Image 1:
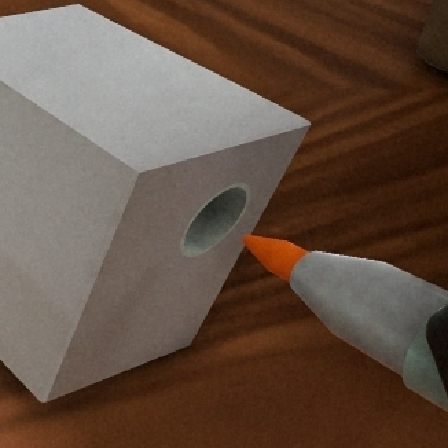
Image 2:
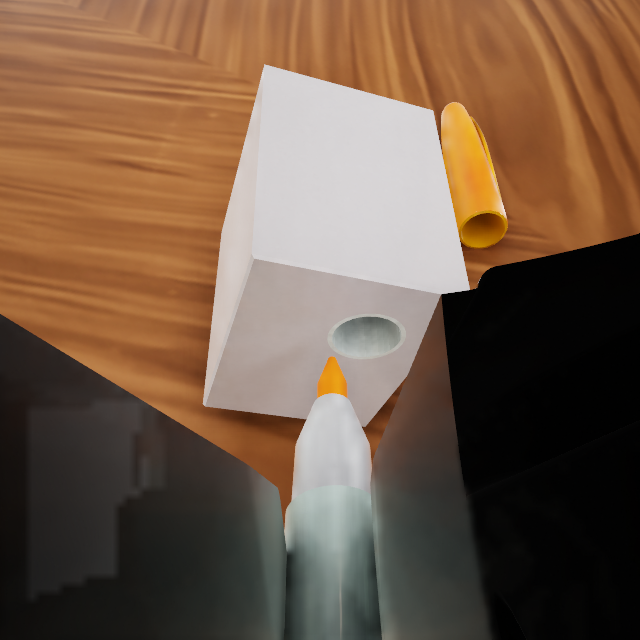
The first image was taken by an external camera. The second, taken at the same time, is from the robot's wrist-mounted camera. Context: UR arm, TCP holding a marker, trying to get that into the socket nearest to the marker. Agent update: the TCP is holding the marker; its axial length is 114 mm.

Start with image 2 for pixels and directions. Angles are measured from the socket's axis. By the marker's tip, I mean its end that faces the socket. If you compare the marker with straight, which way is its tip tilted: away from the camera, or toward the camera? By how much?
Away from the camera, 9.9 degrees
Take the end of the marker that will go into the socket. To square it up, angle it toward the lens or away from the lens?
Toward the lens
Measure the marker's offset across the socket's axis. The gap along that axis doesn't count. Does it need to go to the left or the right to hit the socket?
right
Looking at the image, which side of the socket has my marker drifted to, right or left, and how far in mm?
Left, 5.7 mm
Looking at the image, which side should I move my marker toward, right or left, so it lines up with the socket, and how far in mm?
Right, 5.7 mm
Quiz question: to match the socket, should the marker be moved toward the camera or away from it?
Away from it
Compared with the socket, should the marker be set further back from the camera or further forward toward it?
Further back
